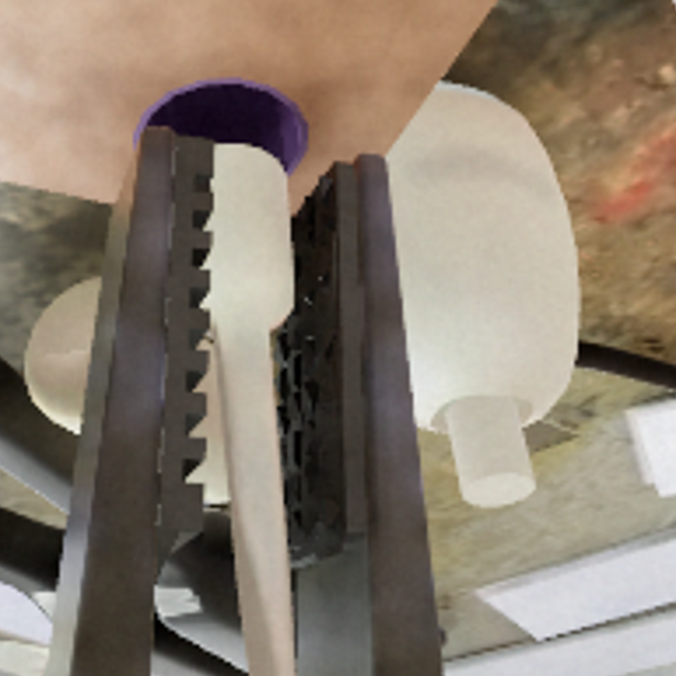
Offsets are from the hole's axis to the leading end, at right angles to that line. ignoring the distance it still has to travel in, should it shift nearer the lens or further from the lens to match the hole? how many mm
nearer the lens, 2 mm

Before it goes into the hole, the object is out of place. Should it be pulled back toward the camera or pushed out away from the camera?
Pulled back

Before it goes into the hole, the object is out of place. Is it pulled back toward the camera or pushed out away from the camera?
Pushed out
